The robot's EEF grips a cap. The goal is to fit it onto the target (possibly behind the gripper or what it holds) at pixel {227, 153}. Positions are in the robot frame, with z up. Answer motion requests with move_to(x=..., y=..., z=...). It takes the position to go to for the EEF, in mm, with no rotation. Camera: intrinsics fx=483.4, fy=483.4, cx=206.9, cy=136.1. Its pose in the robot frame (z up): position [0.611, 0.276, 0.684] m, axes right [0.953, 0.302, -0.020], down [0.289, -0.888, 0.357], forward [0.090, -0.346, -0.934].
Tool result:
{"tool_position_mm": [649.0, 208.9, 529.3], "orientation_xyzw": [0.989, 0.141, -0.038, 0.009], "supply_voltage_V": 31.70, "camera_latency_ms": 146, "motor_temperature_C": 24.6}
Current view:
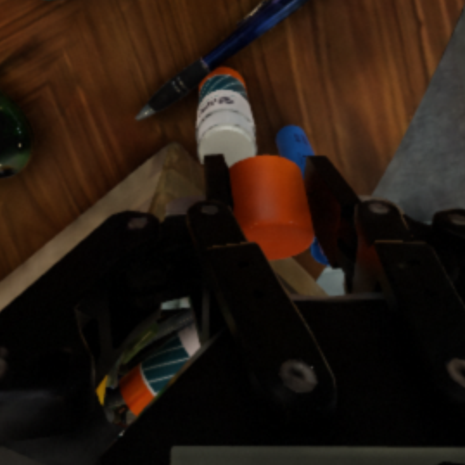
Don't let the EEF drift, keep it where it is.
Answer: move_to(x=649.0, y=208.9, z=529.3)
